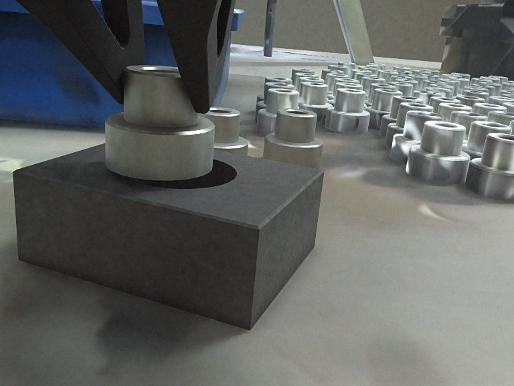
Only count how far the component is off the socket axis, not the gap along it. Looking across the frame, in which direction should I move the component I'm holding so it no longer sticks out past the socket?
To the right.
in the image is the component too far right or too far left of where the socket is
too far left
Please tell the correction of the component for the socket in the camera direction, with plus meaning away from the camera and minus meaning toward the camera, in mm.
+2.0 mm
